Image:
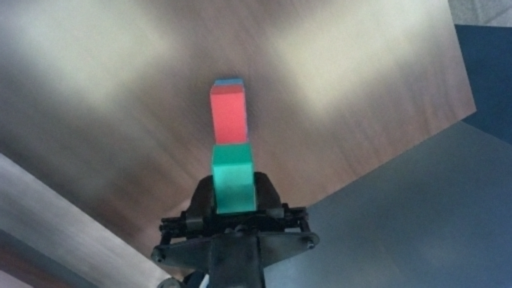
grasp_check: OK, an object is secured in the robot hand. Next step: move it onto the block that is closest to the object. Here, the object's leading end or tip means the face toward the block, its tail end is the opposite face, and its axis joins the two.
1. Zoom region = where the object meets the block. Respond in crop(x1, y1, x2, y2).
crop(160, 20, 360, 220)
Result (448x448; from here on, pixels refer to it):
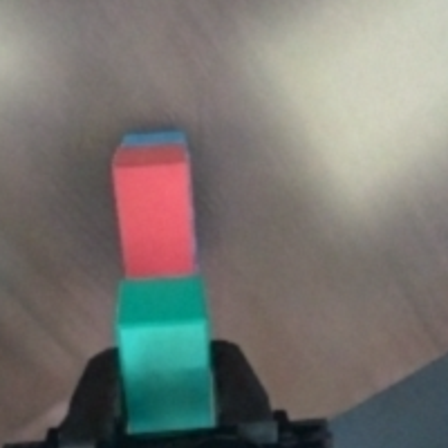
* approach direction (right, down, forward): [-0.09, -0.45, 0.89]

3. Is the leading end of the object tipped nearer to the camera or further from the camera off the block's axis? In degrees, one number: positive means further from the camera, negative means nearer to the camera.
-5

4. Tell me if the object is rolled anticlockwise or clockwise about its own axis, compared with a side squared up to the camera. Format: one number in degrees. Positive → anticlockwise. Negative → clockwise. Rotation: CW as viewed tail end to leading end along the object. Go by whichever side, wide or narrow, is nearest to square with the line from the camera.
3
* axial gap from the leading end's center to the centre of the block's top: 2.54 cm
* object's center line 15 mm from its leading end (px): (167, 367)
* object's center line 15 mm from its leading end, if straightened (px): (167, 364)
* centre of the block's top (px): (156, 238)
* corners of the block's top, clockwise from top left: (110, 166), (189, 161), (197, 300), (127, 306)
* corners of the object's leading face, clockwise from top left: (119, 278), (202, 273), (207, 396), (135, 401)
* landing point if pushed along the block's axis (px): (165, 308)
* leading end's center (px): (166, 341)

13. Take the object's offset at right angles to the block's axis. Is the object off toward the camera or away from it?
away

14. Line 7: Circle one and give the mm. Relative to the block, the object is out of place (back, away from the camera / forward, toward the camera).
Back, away from the camera, 32.5 mm

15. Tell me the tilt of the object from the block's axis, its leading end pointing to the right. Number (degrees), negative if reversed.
0
